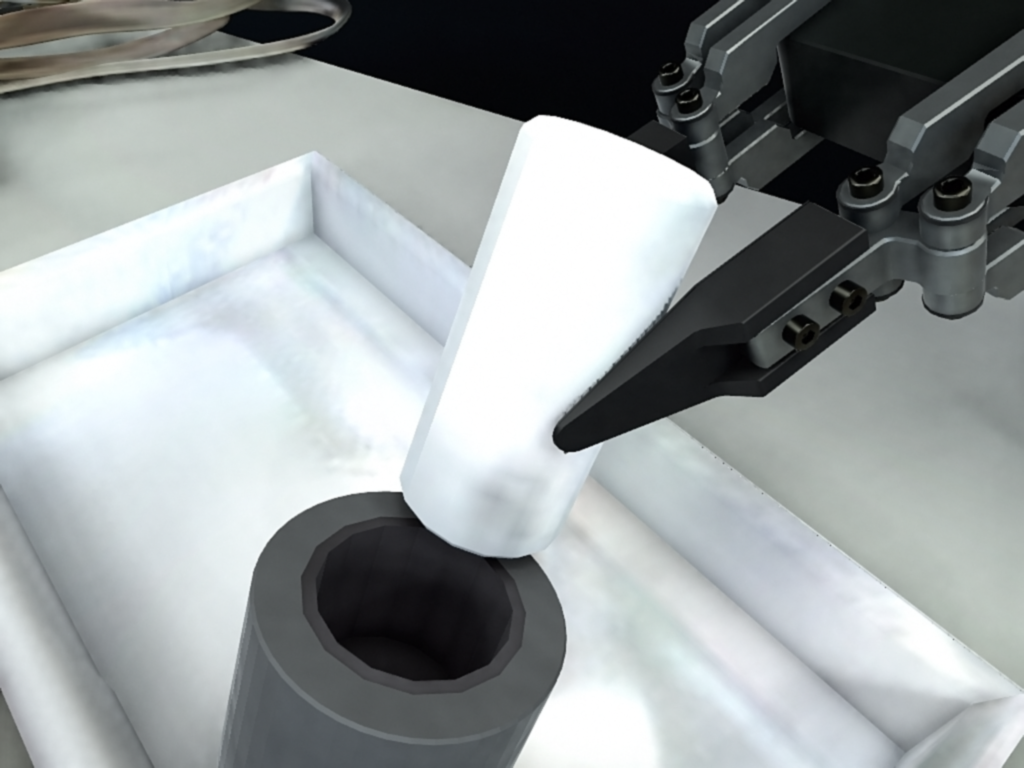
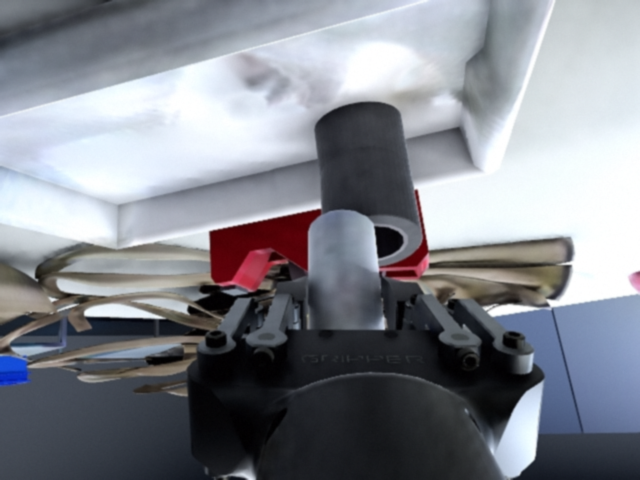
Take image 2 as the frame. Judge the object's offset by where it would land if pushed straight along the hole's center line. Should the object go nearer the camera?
No

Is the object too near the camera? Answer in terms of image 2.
Yes

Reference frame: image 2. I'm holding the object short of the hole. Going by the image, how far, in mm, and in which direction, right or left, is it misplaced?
16.6 mm, left

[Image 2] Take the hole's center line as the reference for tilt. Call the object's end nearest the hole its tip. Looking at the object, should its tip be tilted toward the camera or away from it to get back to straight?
toward
